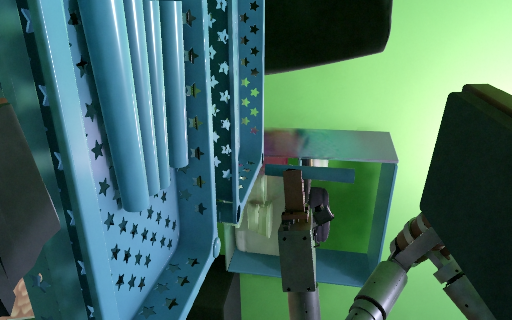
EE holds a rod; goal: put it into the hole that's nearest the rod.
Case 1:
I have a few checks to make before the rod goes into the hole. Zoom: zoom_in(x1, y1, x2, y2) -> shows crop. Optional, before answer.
zoom_in(230, 130, 330, 230)
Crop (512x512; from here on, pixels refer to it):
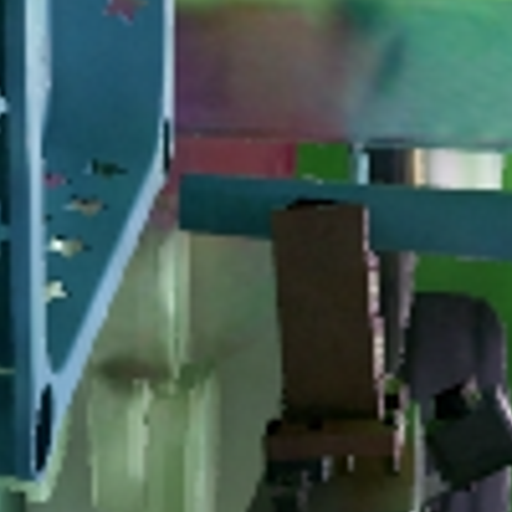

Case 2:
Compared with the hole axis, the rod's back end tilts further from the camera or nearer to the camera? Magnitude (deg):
Further, 1 degree

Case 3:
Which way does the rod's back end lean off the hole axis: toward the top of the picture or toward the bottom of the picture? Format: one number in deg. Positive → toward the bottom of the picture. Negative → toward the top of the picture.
0
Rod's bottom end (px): (178, 202)
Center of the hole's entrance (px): (166, 145)
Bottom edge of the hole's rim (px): (164, 178)
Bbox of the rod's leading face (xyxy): [174, 172, 183, 231]
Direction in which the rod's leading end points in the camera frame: [-0.99, -0.07, 0.15]
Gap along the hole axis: 4.8 mm
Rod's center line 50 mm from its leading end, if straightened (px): (348, 214)
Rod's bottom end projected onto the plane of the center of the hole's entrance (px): (162, 201)
